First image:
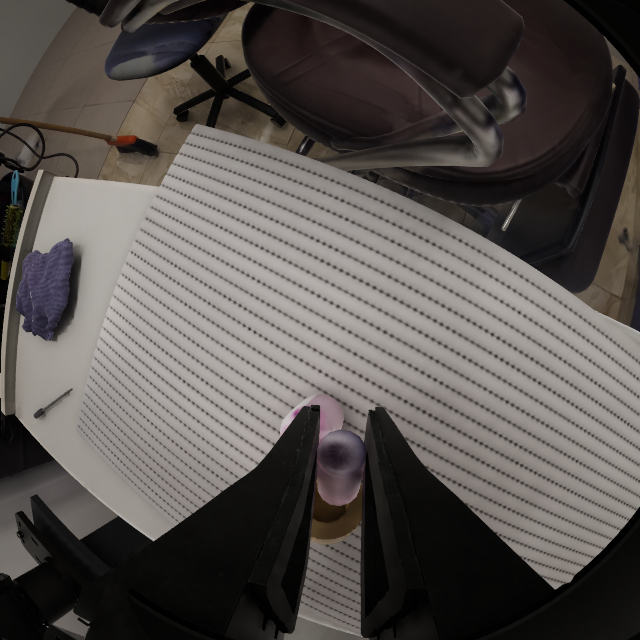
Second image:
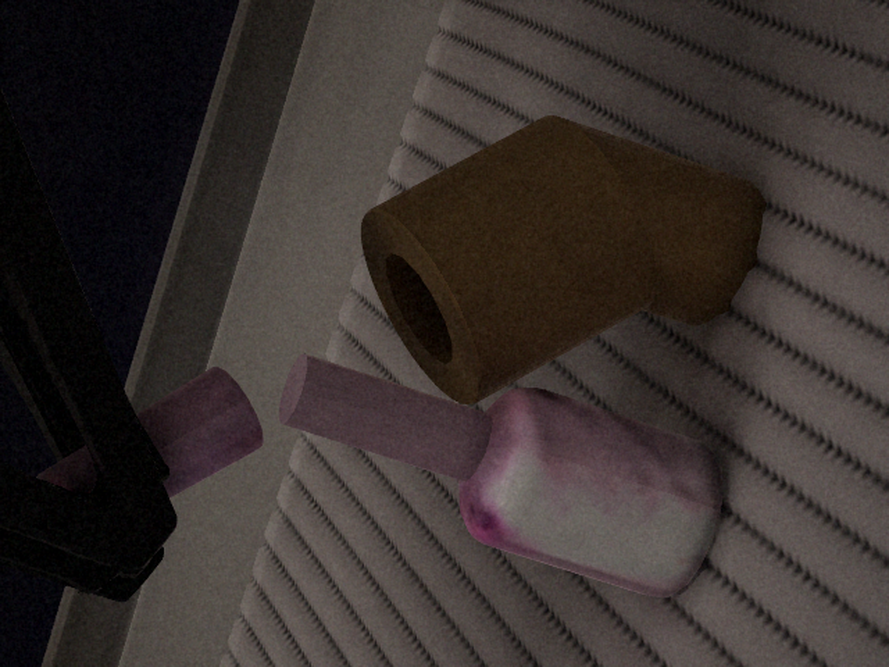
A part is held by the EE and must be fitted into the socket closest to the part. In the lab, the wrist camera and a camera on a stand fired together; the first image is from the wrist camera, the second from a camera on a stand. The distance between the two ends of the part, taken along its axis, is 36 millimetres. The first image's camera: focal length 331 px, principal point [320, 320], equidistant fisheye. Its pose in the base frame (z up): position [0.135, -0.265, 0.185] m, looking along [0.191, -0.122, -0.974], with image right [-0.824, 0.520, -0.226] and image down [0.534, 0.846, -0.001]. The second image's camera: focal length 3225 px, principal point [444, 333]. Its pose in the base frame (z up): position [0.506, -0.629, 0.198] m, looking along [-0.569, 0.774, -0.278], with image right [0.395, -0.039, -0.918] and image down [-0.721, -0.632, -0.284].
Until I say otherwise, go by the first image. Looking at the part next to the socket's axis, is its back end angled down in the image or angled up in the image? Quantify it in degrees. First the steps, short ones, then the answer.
Leading end at [338, 486]
30 mm back along its center line: [341, 458]
If it were straight, that would be at [342, 461]
The difference has a component of 3.0 px up in the image
At about 3.27 px/mm, that's 3.0 / 3.27 = 0.9 mm
Its back end leans asin(0.9 / 30) = 2° that way, so its leading end points down in the image
=> Up, 2 degrees

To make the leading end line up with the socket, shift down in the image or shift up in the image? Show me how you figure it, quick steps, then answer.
Leading end at [338, 486], socket at [326, 501]
Gap along the axis ≈ 33.7 mm
Pushed straight in, it lands at [335, 503]
Its miss has a component of 2.2 px down in the image
Scale that way ≈ 2.06 px/mm
Offset = 2.2 / 2.06 = 1.1 mm
=> Up

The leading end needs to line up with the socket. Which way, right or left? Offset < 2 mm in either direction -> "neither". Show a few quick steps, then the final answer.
Leading end at [338, 486], socket at [326, 501]
Gap along the axis ≈ 33.7 mm
Pushed straight in, it lands at [335, 503]
Its miss has a component of 8.9 px right
Scale that way ≈ 2.21 px/mm
Offset = 8.9 / 2.21 = 4.0 mm
=> Left
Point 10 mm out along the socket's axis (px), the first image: [326, 496]
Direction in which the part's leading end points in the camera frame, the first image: [0.02, 0.70, 0.71]
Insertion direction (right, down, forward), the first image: [0.01, 0.68, 0.74]
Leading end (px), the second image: [240, 405]
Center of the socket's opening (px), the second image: [418, 308]
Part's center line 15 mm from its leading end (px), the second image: [163, 450]
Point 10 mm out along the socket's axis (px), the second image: [368, 336]
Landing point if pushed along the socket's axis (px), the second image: [412, 311]

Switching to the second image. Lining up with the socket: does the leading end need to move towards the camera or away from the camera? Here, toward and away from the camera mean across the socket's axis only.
Towards
